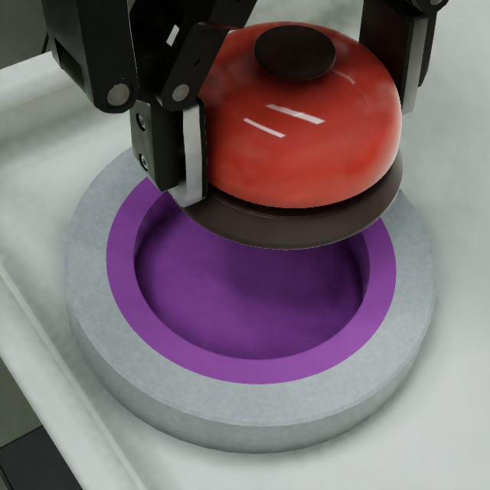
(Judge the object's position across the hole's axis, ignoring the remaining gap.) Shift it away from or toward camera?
Toward
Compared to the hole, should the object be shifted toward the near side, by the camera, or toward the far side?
Toward the near side, 15.5 mm.
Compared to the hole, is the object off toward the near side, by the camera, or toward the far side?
Toward the far side, 15.5 mm.
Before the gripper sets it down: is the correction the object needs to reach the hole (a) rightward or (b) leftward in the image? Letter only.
b
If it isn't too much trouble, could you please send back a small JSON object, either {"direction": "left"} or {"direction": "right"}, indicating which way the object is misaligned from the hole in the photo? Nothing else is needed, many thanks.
{"direction": "right"}
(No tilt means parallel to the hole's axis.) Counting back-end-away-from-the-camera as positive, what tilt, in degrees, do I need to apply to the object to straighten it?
-7 degrees
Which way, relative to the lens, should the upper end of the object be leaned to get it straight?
Toward the lens
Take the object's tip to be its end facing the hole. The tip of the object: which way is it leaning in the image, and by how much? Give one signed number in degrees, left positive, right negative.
-4°
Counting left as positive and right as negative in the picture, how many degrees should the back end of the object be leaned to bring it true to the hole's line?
-4°
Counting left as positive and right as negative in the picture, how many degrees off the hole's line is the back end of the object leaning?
4°
